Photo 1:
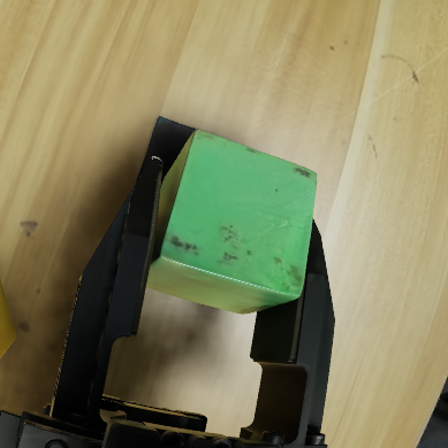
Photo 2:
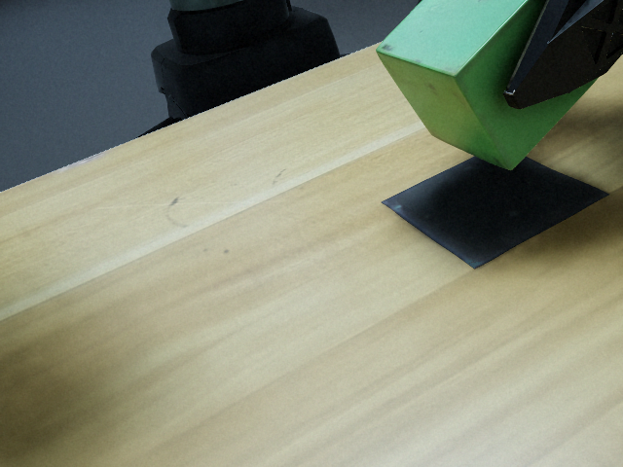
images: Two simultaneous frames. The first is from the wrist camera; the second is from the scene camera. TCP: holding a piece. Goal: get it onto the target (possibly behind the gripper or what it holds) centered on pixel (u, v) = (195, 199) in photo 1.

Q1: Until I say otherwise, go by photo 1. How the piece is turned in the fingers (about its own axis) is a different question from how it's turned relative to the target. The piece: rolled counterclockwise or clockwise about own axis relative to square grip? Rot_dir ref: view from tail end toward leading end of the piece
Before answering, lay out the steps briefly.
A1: Across its leading end, its midline runs from (147, 228) to (255, 262)
Square in the fingers, that would run from (147, 230) to (255, 260)
So it's rolled about 3° clockwise
So: Clockwise
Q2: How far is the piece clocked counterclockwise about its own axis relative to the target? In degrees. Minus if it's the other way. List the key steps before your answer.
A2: Across its leading end, its midline runs from (147, 228) to (255, 262)
Matched to the target, that would run from (147, 229) to (255, 261)
So it's rolled about 1° clockwise
So: -1
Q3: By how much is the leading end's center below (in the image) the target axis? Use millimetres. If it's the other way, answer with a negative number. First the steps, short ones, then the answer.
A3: Leading end at (202, 246), target at (195, 199)
Gap along the axis ≈ 25.5 mm
Pushed straight on, it lands at (194, 235)
Its miss has a component of 36.1 px toward the bottom of the picture
Scale that way ≈ 2.49 px/mm
Offset = 36.1 / 2.49 = 14.5 mm
So: 14.5
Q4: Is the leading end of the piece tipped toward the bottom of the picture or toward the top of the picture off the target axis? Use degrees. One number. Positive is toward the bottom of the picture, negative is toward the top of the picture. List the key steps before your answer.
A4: Leading end at (202, 246)
30 mm back along its center line: (235, 221)
If it were straight, that would be at (216, 264)
The difference has a component of 40.5 px toward the top of the picture
At about 3.46 px/mm, that's 40.5 / 3.46 = 11.7 mm
Its tail end leans asin(11.7 / 30) = 23° that way, so its leading end points toward the bottom of the picture
So: 23
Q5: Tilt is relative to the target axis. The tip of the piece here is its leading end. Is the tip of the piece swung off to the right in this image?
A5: No.
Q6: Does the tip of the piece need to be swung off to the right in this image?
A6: Yes.
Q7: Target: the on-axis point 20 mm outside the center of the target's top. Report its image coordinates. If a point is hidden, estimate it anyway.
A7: (201, 203)
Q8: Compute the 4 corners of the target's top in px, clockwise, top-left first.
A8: (157, 115), (273, 153), (233, 280), (113, 245)
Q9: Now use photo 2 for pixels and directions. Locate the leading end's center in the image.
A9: (510, 108)
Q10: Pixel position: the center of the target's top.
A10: (489, 198)
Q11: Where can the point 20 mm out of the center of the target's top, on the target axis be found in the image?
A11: (486, 144)
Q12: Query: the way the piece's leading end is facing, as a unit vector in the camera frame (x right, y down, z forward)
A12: [0.56, 0.58, 0.60]
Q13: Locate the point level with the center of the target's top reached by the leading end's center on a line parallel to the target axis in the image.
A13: (512, 177)
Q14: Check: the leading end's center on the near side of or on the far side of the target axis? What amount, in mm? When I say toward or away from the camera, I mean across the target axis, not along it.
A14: Far side, 12.3 mm
